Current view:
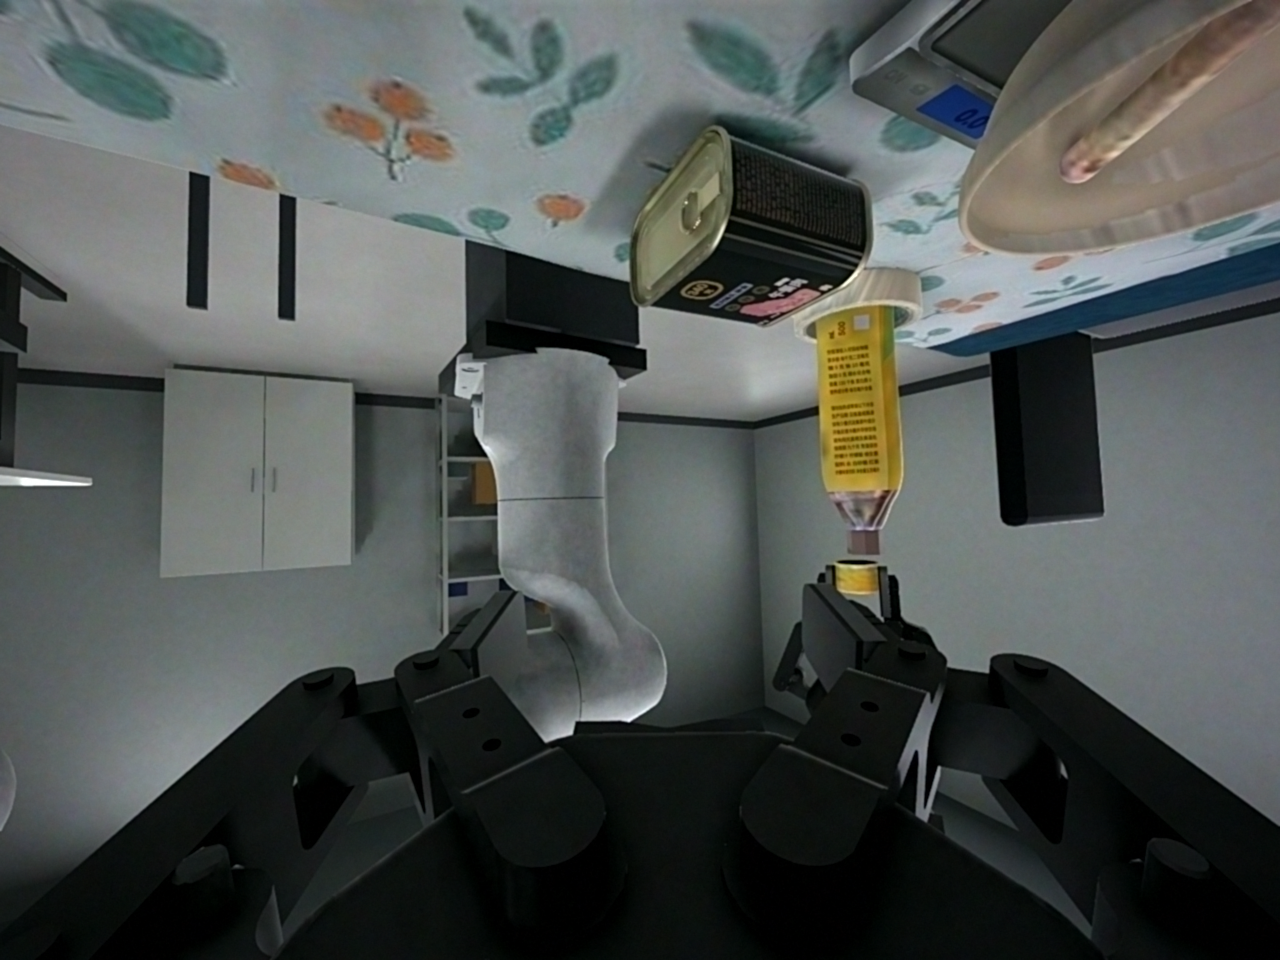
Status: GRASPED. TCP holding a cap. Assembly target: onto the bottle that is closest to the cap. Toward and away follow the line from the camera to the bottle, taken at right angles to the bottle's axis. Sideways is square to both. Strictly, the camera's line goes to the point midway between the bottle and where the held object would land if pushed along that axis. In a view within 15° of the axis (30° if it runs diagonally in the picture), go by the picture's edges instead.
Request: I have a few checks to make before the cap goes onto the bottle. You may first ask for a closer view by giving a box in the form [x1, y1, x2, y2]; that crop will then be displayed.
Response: [820, 510, 920, 610]
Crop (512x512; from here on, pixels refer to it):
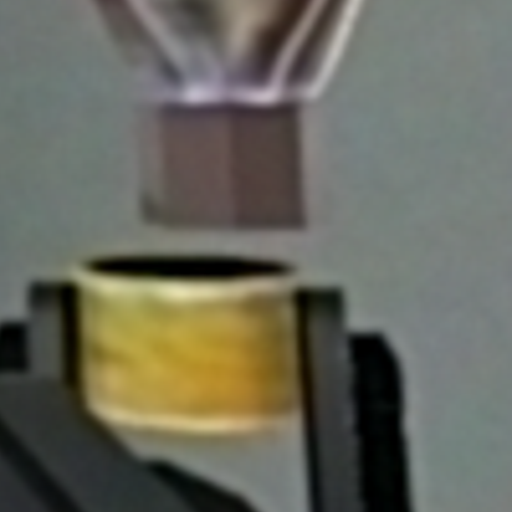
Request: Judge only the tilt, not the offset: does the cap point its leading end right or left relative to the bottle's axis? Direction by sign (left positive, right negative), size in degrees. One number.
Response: 1
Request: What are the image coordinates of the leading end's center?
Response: [184, 267]
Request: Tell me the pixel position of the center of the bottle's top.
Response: [236, 223]
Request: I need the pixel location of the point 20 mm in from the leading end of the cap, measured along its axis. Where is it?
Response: [192, 396]
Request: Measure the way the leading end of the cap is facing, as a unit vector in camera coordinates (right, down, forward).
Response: [-0.04, -1.00, 0.04]
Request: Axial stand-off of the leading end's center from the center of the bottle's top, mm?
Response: 7.1 mm
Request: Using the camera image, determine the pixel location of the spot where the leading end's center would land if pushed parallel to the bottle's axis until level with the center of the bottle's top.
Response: [182, 221]
